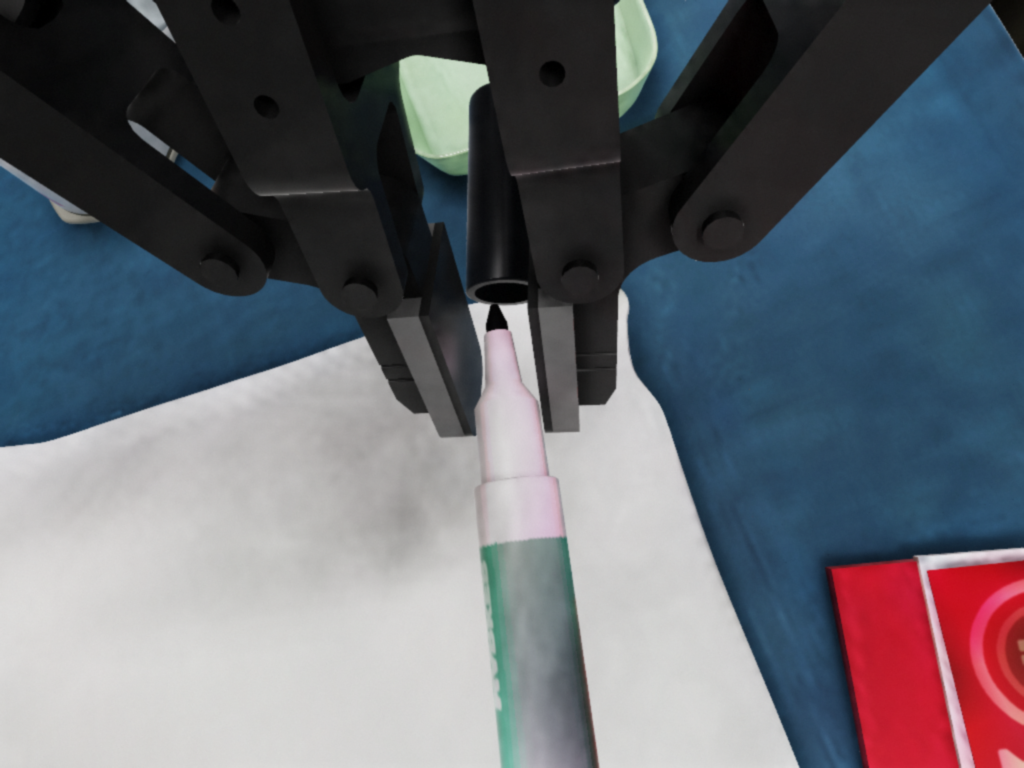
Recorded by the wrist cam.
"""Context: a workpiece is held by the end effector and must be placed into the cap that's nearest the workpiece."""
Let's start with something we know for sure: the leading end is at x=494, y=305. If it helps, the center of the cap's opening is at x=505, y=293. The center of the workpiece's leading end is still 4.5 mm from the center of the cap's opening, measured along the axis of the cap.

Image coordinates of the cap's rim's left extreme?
x=474, y=293
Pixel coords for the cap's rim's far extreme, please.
x=505, y=303
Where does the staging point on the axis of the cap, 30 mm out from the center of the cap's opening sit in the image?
x=508, y=443
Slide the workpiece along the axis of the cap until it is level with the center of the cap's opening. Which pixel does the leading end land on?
x=494, y=283
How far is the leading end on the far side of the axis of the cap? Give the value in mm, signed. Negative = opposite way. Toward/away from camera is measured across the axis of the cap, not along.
-6.0
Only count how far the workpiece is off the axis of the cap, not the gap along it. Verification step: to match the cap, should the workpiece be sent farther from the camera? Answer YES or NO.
YES
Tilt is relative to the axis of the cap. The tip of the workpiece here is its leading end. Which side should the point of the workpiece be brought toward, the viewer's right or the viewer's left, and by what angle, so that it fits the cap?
The viewer's right, 6°
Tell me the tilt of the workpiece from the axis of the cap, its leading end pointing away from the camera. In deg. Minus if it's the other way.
+7
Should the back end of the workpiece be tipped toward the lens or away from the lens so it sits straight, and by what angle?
Away from the lens, 7°
